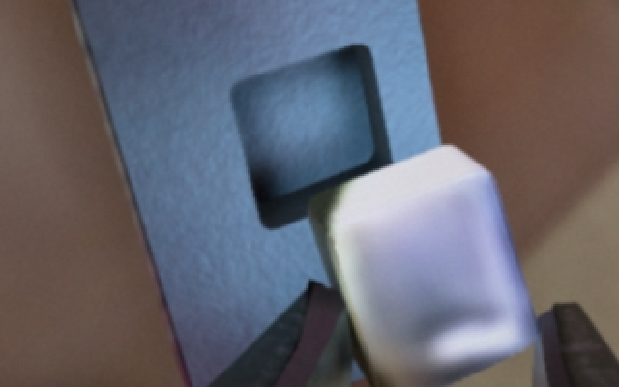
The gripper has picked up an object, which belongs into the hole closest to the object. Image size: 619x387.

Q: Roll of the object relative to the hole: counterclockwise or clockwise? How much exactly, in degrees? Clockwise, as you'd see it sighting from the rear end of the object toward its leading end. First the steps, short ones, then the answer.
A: Across its leading end, its midline runs from (329, 285) to (483, 229)
Matched to the hole, that would run from (327, 280) to (485, 233)
So it's rolled about 3° counterclockwise
=> Counterclockwise, 3°

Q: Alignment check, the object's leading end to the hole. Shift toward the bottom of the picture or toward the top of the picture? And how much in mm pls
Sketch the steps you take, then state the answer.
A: Leading end at (407, 256), hole at (315, 138)
Gap along the axis ≈ 33.4 mm
Pushed straight in, it lands at (327, 153)
Its miss has a component of 16.7 px toward the bottom of the picture
Scale that way ≈ 6.69 px/mm
Offset = 16.7 / 6.69 = 2.5 mm
=> Up, 2.5 mm

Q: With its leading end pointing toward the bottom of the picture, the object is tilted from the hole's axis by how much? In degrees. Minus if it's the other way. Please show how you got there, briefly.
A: Leading end at (407, 256)
10 mm back along its center line: (428, 278)
If it were straight, that would be at (437, 295)
The difference has a component of 17.2 px toward the top of the picture
At about 7.95 px/mm, that's 17.2 / 7.95 = 2.2 mm
Its rear end leans asin(2.2 / 10) = 13° that way, so its leading end points toward the bottom of the picture
=> 13

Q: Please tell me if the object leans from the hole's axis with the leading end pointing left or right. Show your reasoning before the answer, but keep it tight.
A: Leading end at (407, 256)
10 mm back along its center line: (428, 278)
If it were straight, that would be at (437, 295)
The difference has a component of 8.5 px left
At about 8.63 px/mm, that's 8.5 / 8.63 = 1.0 mm
Its rear end leans asin(1.0 / 10) = 6° that way, so its leading end points right
=> Right
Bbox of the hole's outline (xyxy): [225, 40, 398, 232]
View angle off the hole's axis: 26°
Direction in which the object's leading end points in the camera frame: [-0.26, -0.20, 0.94]
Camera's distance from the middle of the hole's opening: 18.2 cm
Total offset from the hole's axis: 2.9 mm
